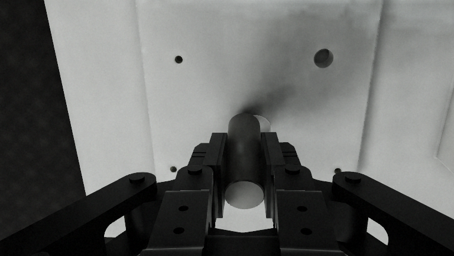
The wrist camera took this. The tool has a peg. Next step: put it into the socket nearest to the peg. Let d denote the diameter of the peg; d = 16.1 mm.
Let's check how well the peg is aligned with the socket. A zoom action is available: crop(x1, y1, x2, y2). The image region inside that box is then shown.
crop(190, 60, 320, 190)
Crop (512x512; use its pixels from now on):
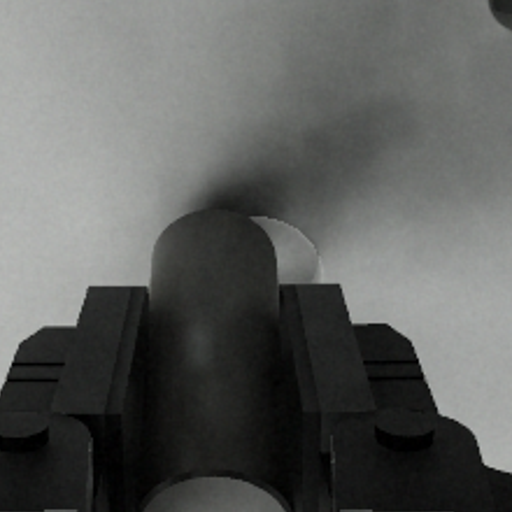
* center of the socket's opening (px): (257, 278)
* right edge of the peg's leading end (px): (276, 260)
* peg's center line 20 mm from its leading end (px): (213, 354)
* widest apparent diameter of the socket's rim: 130 px
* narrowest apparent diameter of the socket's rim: 117 px
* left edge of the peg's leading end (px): (151, 260)
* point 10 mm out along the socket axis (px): (258, 310)
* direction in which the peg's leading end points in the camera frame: [0.04, -0.55, 0.83]
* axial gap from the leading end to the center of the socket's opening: 4 mm
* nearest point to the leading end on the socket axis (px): (257, 290)
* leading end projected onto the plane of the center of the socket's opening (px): (214, 249)
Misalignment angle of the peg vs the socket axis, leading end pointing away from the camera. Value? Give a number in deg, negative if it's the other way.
-10
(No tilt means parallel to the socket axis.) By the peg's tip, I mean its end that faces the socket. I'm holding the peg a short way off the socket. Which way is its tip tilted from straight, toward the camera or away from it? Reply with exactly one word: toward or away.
toward
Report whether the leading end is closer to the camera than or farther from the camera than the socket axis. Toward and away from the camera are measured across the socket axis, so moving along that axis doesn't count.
closer
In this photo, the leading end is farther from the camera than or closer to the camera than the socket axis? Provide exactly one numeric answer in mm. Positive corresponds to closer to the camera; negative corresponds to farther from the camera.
4
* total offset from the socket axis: 7 mm
